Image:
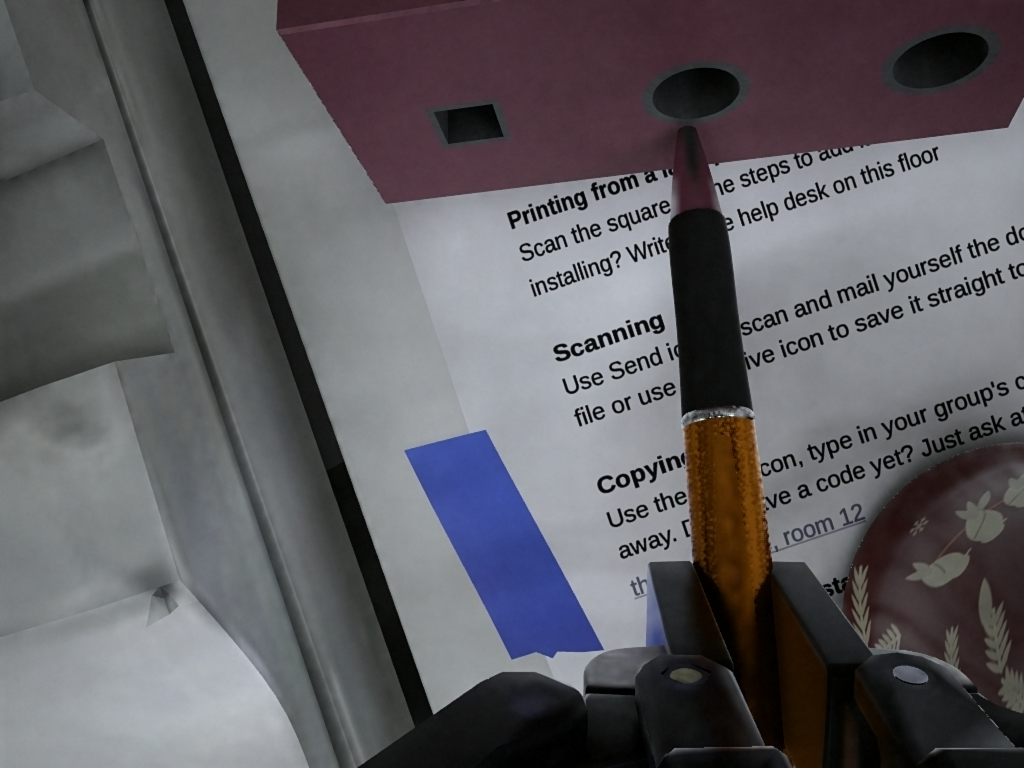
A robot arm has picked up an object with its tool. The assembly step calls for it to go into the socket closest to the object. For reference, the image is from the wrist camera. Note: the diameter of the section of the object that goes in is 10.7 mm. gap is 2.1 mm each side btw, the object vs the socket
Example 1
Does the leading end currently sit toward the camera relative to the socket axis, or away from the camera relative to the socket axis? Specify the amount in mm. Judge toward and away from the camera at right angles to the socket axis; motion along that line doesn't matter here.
10.1 mm away
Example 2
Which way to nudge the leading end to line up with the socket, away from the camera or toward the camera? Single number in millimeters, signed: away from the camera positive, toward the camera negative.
-10.1
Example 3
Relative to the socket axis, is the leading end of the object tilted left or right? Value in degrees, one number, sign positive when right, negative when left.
0
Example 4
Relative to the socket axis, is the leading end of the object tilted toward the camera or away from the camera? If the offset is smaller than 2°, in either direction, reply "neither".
neither
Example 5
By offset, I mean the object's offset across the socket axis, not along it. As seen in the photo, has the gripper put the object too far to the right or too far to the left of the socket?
It has put it too far to the left.
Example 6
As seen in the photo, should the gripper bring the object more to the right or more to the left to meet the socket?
It should bring it more to the right.
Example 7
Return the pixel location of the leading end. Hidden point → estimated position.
[686, 130]
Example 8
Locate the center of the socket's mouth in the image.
[695, 94]
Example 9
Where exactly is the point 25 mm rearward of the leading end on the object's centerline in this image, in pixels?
[699, 255]
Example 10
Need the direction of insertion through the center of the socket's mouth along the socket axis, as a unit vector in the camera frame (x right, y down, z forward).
[-0.03, -0.95, 0.32]
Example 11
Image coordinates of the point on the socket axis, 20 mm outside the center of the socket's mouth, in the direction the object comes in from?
[706, 196]
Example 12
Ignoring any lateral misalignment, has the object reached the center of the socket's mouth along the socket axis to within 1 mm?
Yes
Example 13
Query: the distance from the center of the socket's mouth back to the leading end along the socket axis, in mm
0.6
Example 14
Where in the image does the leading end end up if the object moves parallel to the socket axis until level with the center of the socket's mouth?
[686, 127]
